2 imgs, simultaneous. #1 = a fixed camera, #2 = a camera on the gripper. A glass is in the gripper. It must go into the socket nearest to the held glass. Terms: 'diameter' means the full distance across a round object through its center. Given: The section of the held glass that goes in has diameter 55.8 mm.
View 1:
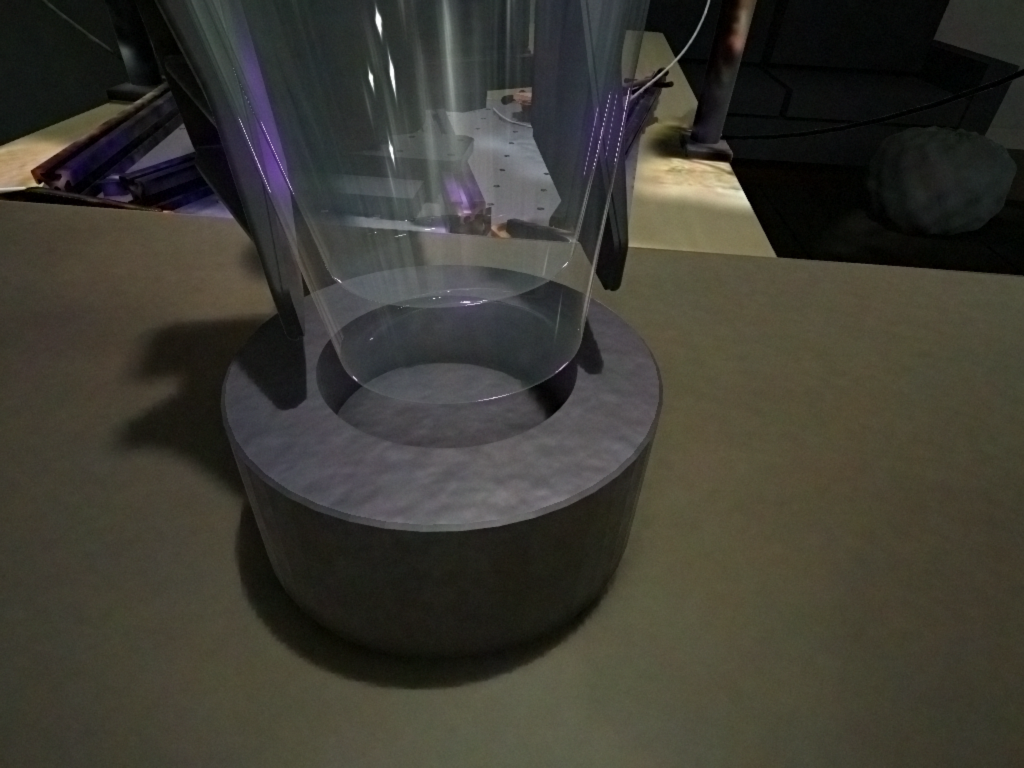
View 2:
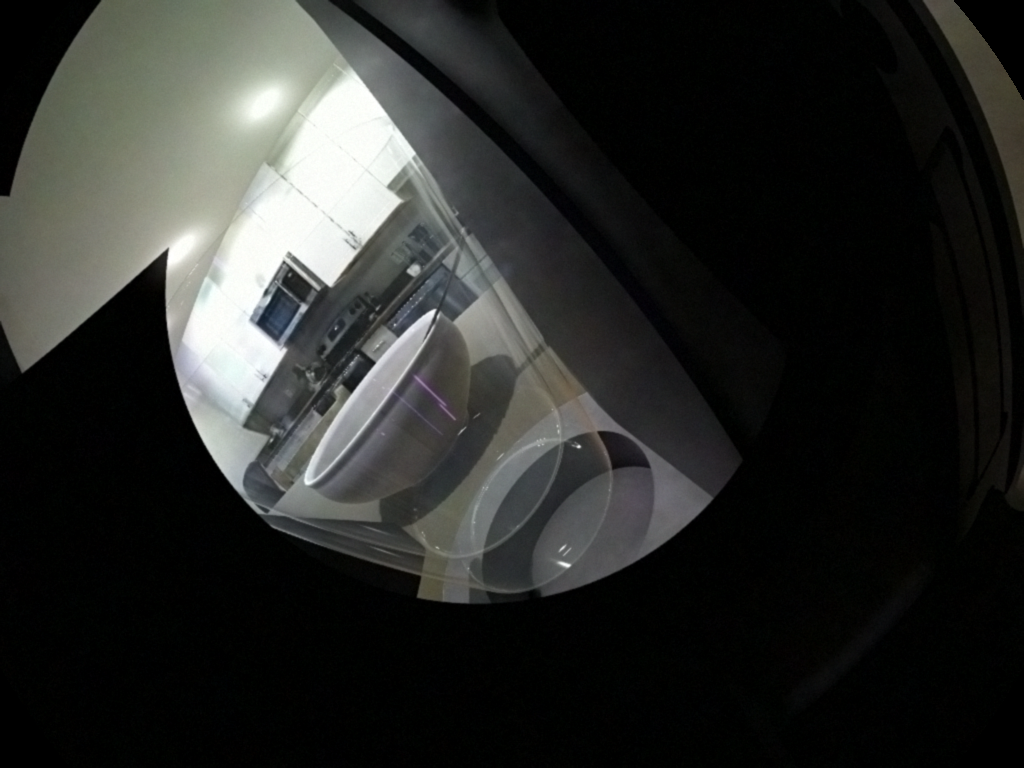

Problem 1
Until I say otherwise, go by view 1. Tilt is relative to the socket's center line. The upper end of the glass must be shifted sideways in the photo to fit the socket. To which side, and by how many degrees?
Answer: Right, 5°

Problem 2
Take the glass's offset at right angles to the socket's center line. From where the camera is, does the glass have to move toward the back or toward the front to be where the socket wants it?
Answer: back

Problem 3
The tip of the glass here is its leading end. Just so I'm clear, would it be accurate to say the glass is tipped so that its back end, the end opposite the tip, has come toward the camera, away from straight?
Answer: No

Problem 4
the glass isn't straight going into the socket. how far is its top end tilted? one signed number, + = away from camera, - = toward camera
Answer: +6°

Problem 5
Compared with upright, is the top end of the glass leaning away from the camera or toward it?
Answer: away

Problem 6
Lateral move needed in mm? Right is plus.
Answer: -3 mm

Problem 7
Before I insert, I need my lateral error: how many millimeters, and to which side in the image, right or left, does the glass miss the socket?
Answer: 3 mm, right
